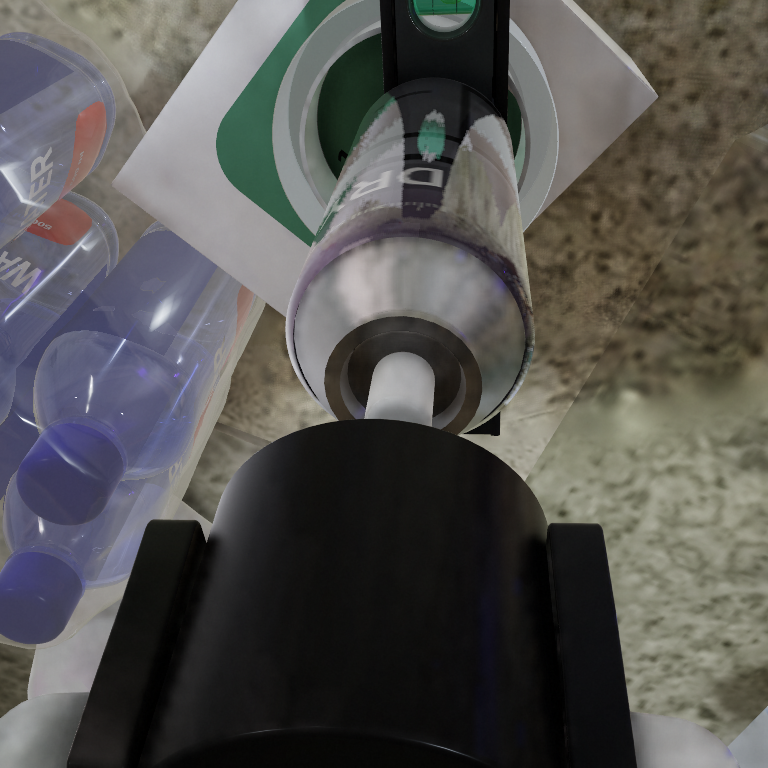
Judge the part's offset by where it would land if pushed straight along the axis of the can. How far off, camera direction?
5.0 mm too far from the camera.
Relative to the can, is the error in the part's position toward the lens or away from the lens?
Away from the lens
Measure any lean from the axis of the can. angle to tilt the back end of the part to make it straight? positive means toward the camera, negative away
+5.4°
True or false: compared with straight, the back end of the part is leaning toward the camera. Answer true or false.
false
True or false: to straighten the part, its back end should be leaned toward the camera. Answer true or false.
true
